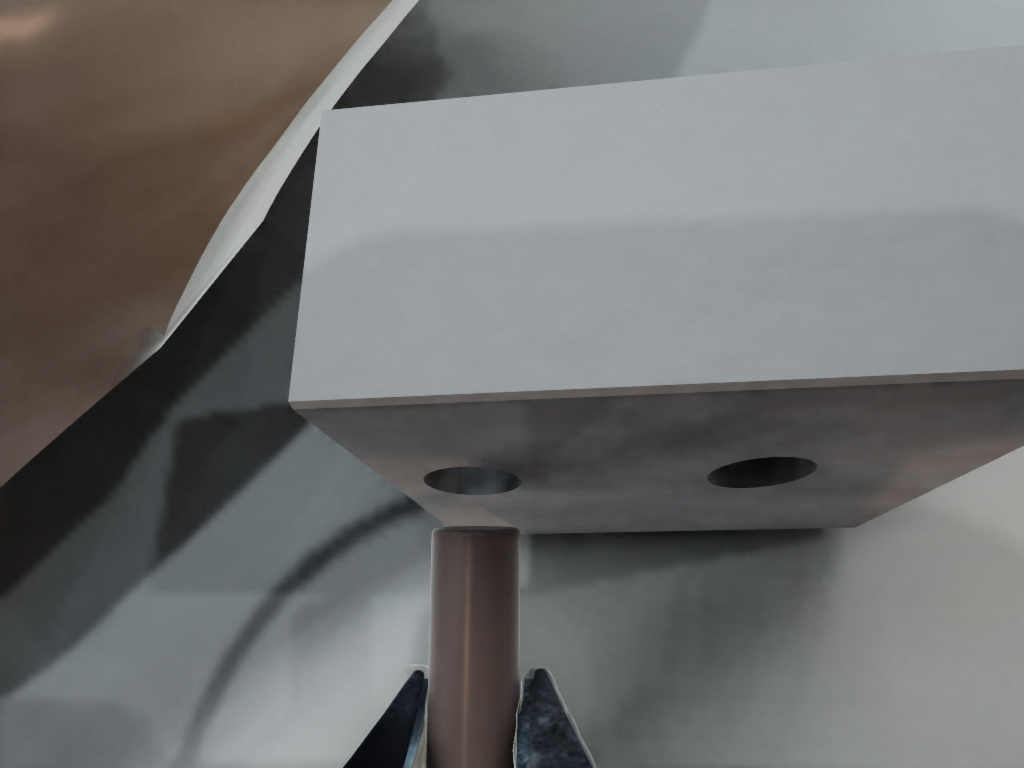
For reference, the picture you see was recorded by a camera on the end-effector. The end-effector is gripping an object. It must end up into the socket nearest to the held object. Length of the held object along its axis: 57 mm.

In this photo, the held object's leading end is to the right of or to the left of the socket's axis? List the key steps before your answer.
Leading end at (476, 527), socket at (472, 482)
Gap along the axis ≈ 6.8 mm
Pushed straight in, it lands at (477, 478)
Its miss has a component of 4.4 px right
Scale that way ≈ 7.07 px/mm
Offset = 4.4 / 7.07 = 0.6 mm
=> right
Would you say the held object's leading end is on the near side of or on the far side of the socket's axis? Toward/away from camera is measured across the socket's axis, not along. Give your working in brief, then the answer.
Leading end at (476, 527), socket at (472, 482)
Gap along the axis ≈ 6.8 mm
Pushed straight in, it lands at (477, 478)
Its miss has a component of 3.3 px to the near side
Scale that way ≈ 1.56 px/mm
Offset = 3.3 / 1.56 = 2.1 mm
=> near side
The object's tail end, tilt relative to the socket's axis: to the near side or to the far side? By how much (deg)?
far side, 11 deg
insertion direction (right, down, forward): [0.00, -0.94, 0.35]
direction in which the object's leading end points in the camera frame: [0.00, -0.99, 0.16]
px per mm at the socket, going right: 7.0
